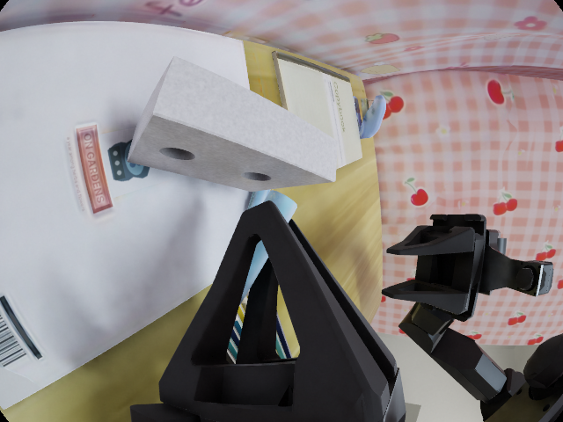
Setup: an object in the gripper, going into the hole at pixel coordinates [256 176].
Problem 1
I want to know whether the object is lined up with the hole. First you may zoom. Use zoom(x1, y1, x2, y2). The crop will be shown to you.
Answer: zoom(210, 80, 400, 270)
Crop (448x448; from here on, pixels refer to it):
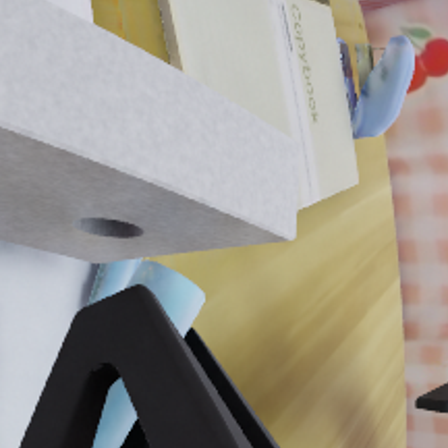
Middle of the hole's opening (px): (107, 228)
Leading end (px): (173, 279)
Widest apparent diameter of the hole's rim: 73 px
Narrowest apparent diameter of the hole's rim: 18 px
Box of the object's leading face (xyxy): [141, 258, 206, 299]
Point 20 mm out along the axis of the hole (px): (95, 326)
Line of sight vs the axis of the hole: 76 deg
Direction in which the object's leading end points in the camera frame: [0.50, -0.85, 0.16]
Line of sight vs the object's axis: 78 deg
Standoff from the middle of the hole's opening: 10 mm
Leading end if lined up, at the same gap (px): (101, 278)
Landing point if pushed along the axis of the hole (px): (179, 225)
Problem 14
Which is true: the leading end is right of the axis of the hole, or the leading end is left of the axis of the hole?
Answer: Right
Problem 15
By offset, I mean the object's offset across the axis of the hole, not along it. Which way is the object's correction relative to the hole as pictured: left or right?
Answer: Left
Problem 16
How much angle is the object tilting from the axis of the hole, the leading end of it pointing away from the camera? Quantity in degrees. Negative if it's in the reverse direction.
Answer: 2
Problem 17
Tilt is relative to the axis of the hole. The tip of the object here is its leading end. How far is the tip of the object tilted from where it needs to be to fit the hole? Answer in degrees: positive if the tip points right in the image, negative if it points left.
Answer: +24°
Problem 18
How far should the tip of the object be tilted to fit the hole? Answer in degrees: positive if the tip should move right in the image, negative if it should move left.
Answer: -24°
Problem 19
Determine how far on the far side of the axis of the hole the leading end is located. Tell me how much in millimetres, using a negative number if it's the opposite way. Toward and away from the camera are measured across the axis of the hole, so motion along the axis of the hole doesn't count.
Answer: -9
